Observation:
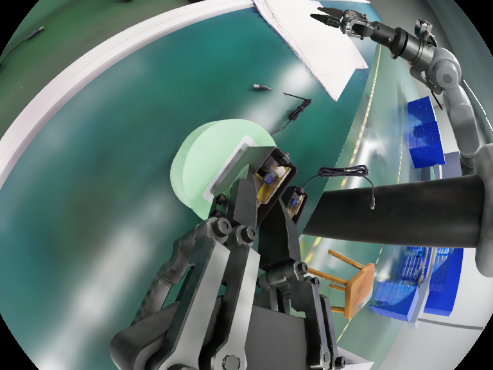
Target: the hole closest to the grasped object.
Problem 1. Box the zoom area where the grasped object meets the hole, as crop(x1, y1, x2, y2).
crop(170, 120, 290, 240)
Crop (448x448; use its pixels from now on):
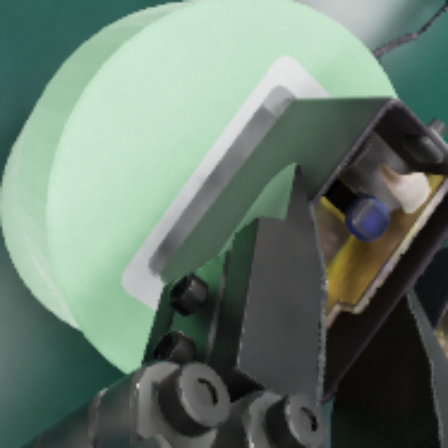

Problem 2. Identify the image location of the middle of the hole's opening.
(254, 207)

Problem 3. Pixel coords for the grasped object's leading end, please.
(269, 220)

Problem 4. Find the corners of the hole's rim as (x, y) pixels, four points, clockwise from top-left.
(278, 79), (353, 153), (232, 328), (142, 268)

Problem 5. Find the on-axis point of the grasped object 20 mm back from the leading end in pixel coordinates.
(308, 235)

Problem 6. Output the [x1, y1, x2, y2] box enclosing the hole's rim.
[142, 79, 353, 328]

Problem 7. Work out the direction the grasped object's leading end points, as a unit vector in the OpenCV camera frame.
[-0.40, -0.17, 0.90]

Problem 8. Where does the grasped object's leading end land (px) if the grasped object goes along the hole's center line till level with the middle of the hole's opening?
(249, 211)

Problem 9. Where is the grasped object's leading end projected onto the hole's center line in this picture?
(275, 215)

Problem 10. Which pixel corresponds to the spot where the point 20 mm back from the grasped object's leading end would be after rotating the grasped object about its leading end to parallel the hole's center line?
(320, 242)

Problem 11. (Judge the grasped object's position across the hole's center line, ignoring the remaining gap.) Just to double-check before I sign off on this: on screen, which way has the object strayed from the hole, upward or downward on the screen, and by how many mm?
Downward, 1.3 mm

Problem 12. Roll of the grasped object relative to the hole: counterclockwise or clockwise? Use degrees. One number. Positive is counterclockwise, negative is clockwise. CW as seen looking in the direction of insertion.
-1.9

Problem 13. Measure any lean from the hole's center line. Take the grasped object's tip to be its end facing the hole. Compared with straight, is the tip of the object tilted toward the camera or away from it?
The tip is tilted 9.2° away from the camera.

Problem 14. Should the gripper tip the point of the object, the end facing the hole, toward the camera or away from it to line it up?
Toward the camera

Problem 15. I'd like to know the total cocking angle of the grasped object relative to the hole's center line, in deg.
9.3
